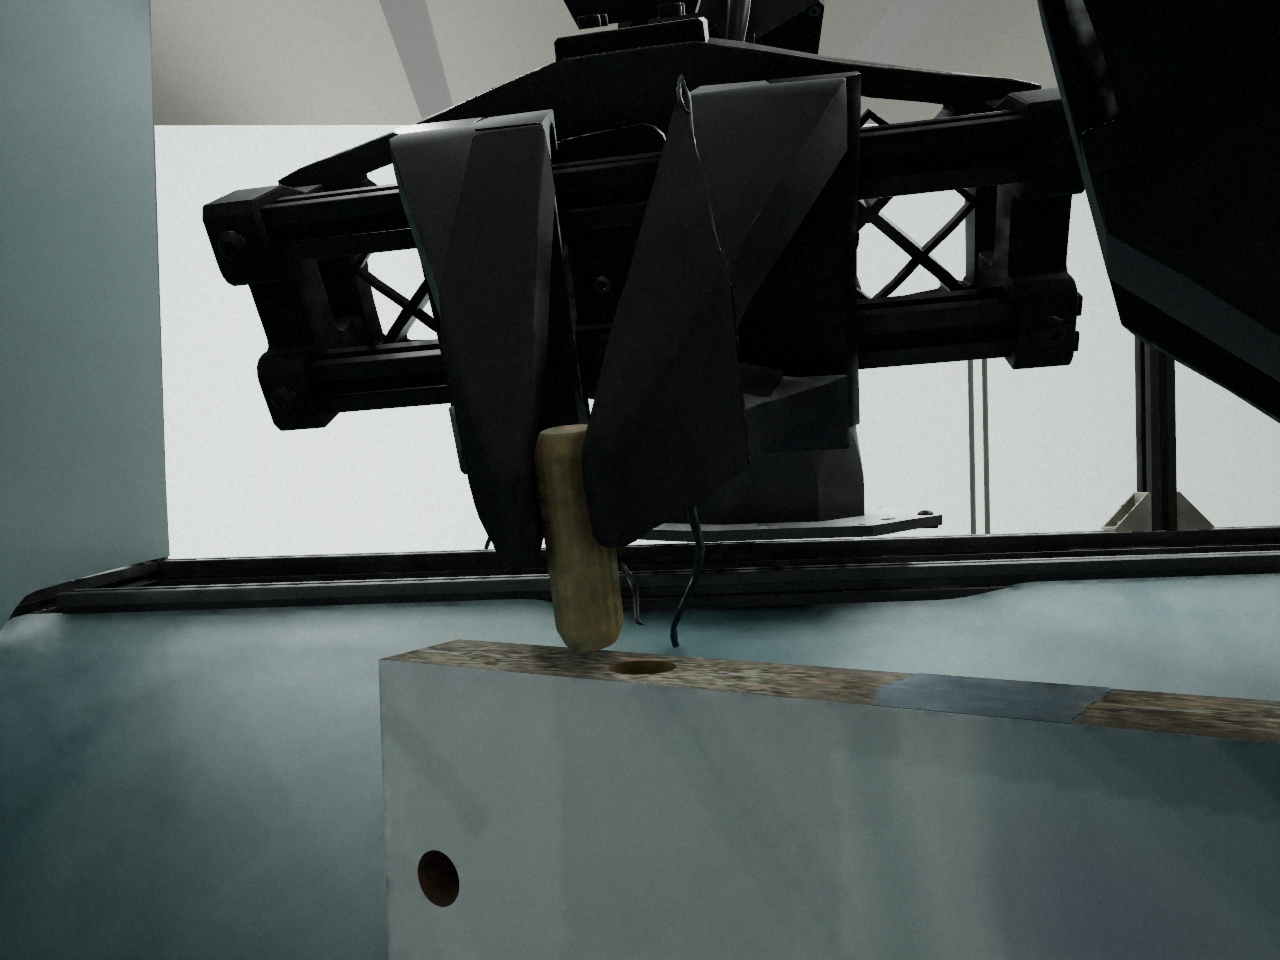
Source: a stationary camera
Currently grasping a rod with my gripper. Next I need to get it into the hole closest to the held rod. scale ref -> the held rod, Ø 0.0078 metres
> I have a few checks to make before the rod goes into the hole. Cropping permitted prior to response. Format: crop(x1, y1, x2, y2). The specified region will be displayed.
crop(410, 330, 830, 750)
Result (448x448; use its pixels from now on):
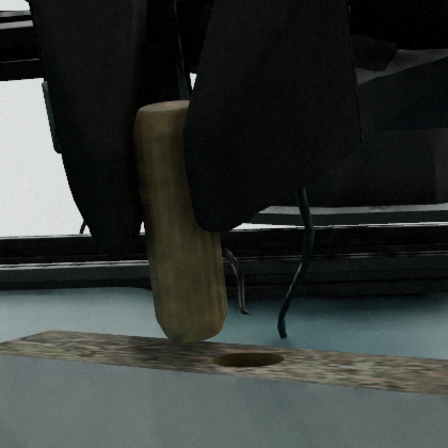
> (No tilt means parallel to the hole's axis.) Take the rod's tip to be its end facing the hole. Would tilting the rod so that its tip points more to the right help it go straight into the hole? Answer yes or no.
no
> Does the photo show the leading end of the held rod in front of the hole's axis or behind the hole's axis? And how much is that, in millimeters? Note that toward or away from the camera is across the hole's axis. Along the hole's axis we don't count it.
In front, 2.7 mm
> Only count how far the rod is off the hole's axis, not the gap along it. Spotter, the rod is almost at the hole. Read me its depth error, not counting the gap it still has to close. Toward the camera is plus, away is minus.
+2.7 mm
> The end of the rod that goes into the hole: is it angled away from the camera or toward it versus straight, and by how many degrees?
Away from the camera, 11°
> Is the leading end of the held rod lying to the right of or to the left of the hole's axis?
Left
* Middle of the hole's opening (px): x=247, y=360
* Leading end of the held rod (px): x=194, y=332
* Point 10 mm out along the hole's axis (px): x=245, y=270
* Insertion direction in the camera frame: [0.02, 1.00, 0.02]
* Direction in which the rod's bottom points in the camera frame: [0.10, 0.97, 0.21]
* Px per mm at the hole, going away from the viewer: 2.0
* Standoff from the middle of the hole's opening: 3.8 mm
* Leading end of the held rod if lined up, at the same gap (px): x=247, y=326
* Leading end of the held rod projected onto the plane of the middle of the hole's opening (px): x=195, y=367
